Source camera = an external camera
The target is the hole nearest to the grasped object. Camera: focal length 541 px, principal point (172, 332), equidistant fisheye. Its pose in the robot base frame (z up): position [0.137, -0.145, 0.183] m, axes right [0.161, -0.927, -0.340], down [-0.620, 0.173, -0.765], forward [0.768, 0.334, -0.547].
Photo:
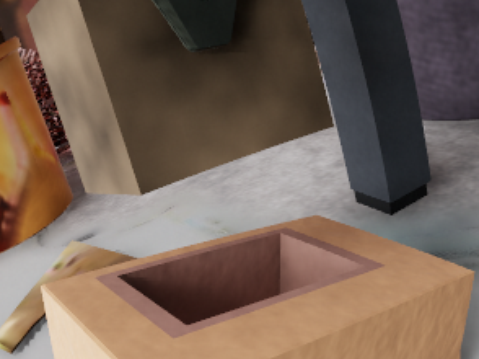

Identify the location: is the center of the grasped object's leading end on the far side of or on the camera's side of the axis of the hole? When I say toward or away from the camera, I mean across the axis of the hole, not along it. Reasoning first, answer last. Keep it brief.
Leading end at (208, 157), hole at (243, 270)
Gap along the axis ≈ 41.8 mm
Pushed straight in, it lands at (213, 264)
Its miss has a component of 6.0 px away from the camera
Scale that way ≈ 0.97 px/mm
Offset = 6.0 / 0.97 = 6.2 mm
Final answer: far side
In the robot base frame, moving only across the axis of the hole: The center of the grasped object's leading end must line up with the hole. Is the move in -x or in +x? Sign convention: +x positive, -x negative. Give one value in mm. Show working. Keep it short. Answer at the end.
Move right ≈ 11.2 mm, along [0.09, -0.96, -0.27]
Move away from the camera ≈ -6.2 mm, along [0.98, 0.13, -0.14]
x: 11.2 × 0.09 + -6.2 × 0.98 = -5.1 mm
Final answer: -5.1
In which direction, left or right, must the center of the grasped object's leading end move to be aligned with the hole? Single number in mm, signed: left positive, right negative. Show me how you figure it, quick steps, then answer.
Leading end at (208, 157), hole at (243, 270)
Gap along the axis ≈ 41.8 mm
Pushed straight in, it lands at (213, 264)
Its miss has a component of 29.4 px left
Scale that way ≈ 2.63 px/mm
Offset = 29.4 / 2.63 = 11.2 mm
Final answer: -11.2
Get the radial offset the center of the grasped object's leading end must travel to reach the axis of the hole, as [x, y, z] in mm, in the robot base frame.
[-5.0, -11.6, -2.1]
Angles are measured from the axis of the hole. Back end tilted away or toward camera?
away
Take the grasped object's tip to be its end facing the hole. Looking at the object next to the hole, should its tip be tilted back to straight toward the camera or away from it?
Its tip should be tilted back away from the camera.
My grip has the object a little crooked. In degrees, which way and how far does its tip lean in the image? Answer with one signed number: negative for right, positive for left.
-13°
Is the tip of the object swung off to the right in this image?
Yes.
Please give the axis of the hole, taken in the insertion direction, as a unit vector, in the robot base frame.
[-0.17, 0.25, -0.95]
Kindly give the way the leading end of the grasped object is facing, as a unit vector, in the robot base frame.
[-0.18, 0.02, -0.98]
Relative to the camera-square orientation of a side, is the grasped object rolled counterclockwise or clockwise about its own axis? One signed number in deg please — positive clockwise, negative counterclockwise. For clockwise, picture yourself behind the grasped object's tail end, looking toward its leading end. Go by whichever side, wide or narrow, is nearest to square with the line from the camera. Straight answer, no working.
-31
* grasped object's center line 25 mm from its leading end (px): (189, 91)
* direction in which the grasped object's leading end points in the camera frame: [0.28, 0.87, 0.41]
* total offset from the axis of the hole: 12.8 mm
